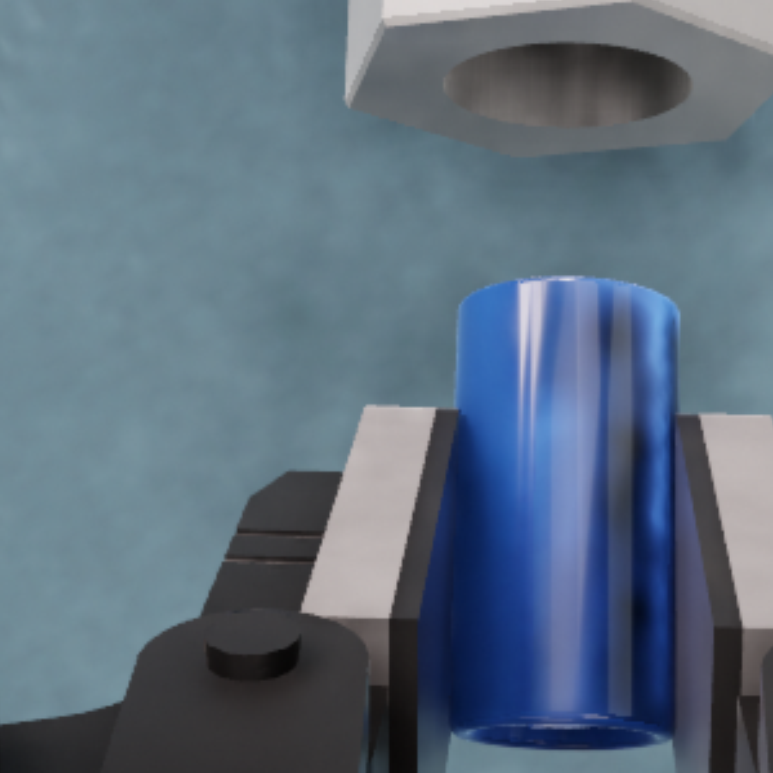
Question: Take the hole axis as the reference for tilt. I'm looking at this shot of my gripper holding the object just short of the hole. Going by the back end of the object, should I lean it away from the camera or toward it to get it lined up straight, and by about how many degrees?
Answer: Away from the camera, 4°
